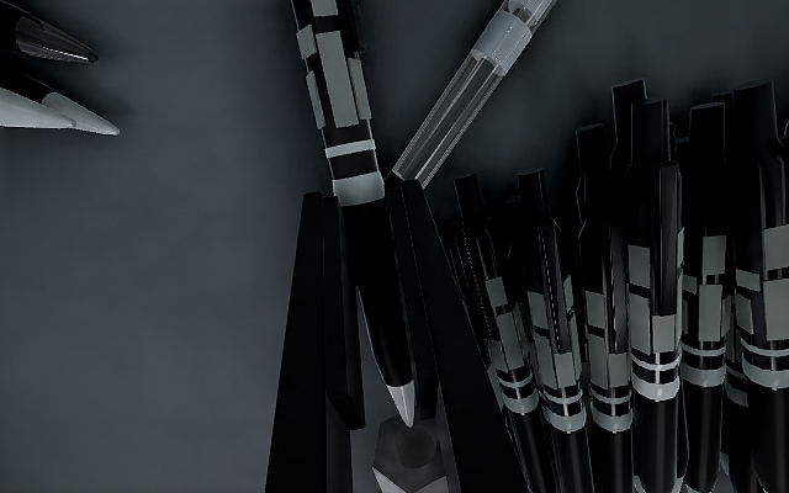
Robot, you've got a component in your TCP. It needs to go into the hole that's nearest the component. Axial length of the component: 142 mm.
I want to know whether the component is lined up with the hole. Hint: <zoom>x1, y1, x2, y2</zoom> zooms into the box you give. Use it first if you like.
<zoom>270, 273, 490, 493</zoom>
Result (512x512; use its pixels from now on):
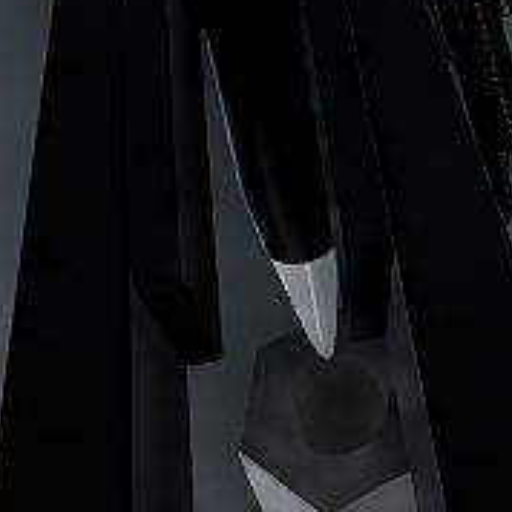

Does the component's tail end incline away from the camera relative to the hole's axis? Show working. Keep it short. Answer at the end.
If it were straight, the component would be seen about 31° from end-on
It's seen about 51° from end-on
Its tail end leans 51 - 31 = 20° away from the camera, so its leading end points toward the camera
Final answer: yes

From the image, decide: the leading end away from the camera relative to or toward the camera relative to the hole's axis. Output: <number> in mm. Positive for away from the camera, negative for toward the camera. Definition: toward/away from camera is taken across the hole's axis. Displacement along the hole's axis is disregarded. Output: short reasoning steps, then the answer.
Leading end at (326, 354), hole at (336, 401)
Gap along the axis ≈ 1.9 mm
Pushed straight in, it lands at (329, 363)
Its miss has a component of 38.5 px away from the camera
Scale that way ≈ 8.4 px/mm
Offset = 38.5 / 8.4 = 4.6 mm
Final answer: 4.6
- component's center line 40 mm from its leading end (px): (257, 34)
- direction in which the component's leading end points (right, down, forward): [0.19, 0.95, 0.23]
